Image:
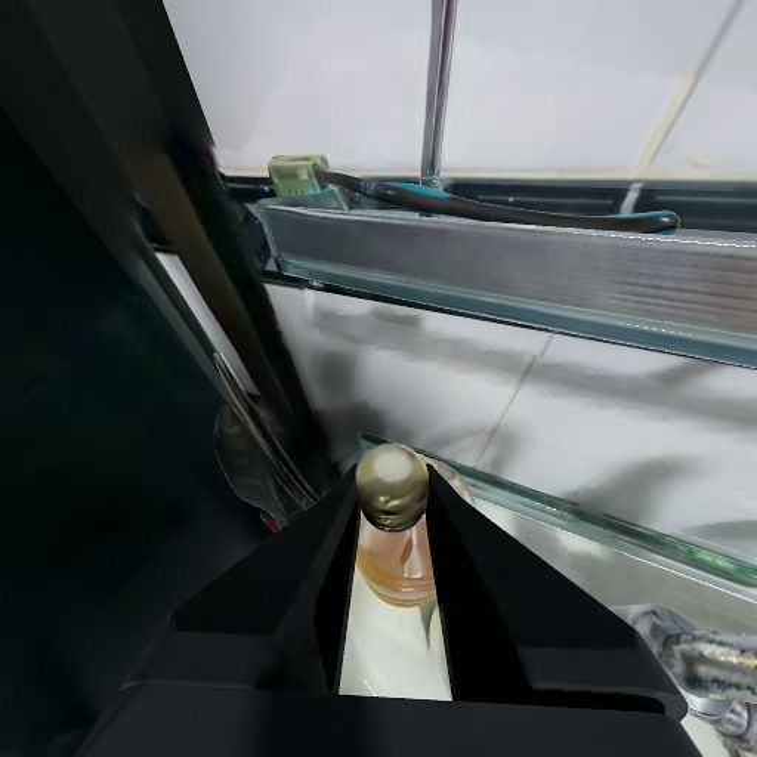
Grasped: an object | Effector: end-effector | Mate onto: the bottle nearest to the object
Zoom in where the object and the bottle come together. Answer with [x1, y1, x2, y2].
[340, 410, 520, 590]
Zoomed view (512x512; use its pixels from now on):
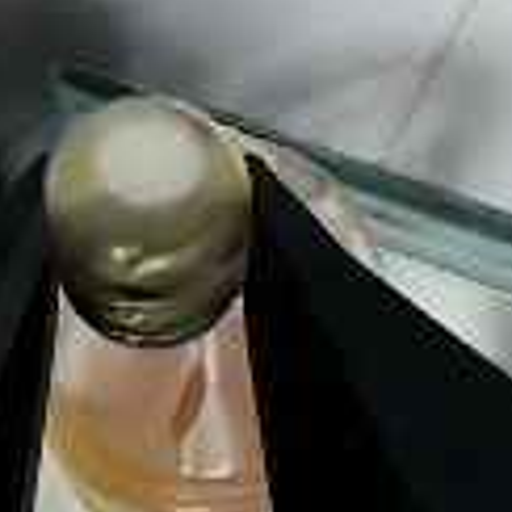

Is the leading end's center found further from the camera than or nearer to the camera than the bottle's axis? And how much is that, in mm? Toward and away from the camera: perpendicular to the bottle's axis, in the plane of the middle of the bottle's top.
Nearer, 11.9 mm

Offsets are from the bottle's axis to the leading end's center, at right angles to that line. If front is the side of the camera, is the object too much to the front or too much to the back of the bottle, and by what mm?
Too much to the front, 11.9 mm.

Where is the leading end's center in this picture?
x=149, y=241

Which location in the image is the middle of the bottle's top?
x=216, y=188

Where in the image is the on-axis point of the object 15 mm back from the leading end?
x=149, y=198

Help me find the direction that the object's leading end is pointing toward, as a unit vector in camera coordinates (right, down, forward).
[0.04, 0.71, 0.70]

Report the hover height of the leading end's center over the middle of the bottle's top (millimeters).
5.2 mm

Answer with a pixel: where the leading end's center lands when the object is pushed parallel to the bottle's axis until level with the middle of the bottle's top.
x=149, y=253

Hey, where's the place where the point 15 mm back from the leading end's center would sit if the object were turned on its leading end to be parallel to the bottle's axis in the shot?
x=150, y=199
